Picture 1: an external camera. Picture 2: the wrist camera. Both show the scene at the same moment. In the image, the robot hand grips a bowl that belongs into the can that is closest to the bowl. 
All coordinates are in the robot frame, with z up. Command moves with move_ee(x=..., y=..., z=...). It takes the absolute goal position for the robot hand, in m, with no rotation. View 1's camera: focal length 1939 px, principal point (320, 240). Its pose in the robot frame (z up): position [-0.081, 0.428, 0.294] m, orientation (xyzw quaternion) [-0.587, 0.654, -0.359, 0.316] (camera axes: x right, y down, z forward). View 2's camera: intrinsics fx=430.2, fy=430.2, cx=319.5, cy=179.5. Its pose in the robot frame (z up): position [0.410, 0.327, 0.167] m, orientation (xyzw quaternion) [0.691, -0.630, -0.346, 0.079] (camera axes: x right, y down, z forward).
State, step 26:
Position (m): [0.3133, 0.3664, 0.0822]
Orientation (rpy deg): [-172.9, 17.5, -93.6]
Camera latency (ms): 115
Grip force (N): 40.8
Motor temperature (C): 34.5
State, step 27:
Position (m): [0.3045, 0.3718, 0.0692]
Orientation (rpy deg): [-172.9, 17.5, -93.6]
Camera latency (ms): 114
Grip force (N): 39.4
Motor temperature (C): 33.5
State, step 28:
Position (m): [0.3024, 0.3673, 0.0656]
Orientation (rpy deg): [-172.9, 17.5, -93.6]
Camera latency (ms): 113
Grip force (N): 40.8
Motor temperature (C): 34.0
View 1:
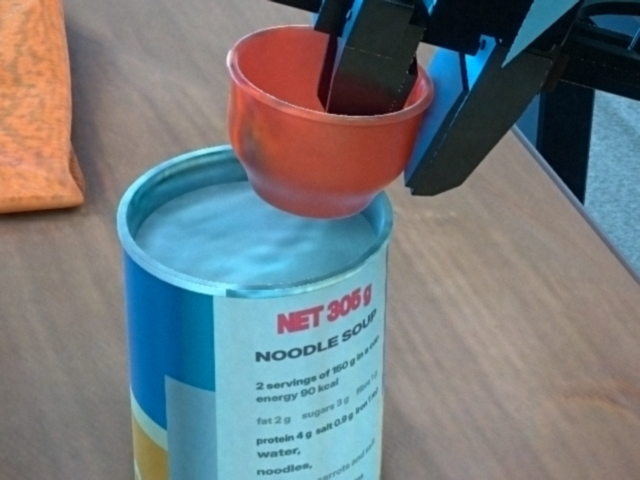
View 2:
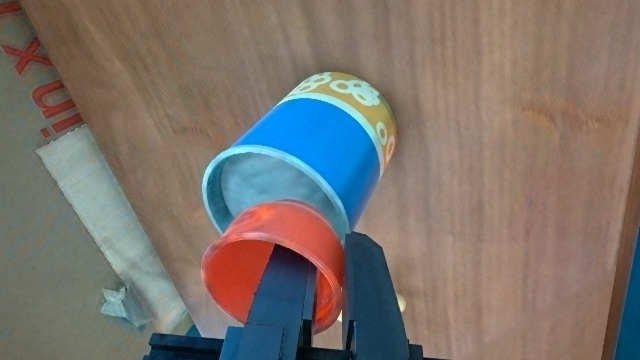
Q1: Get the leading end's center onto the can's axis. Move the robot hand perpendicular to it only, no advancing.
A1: move_ee(x=0.3004, y=0.3802, z=0.0656)
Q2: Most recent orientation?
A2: [-172.9, 17.5, -93.6]
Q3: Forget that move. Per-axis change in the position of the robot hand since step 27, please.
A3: [-0.0021, -0.0045, -0.0036]
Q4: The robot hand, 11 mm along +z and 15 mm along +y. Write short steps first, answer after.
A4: Now at [0.3024, 0.3673, 0.0656]
Move by [0.0000, 0.0150, 0.0110]
x: 0.3024 + 0.0000 = 0.3024
y: 0.3673 + 0.0150 = 0.3823
z: 0.0656 + 0.0110 = 0.0766
Answer: move_ee(x=0.3024, y=0.3823, z=0.0766)
